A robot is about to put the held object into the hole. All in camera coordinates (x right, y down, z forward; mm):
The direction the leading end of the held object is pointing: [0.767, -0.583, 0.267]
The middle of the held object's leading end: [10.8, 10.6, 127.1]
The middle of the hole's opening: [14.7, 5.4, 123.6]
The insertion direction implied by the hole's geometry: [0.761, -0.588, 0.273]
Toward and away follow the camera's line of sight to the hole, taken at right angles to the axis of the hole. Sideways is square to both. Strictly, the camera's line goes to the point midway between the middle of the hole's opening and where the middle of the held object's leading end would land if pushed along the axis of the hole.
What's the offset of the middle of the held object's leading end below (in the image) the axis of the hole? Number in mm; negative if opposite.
1.1

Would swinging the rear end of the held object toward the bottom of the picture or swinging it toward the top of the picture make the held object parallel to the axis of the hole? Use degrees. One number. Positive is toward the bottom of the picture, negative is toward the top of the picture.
0

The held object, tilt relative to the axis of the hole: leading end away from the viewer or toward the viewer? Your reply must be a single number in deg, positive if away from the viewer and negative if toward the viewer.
0

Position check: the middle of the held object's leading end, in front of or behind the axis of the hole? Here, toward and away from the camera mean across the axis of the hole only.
behind
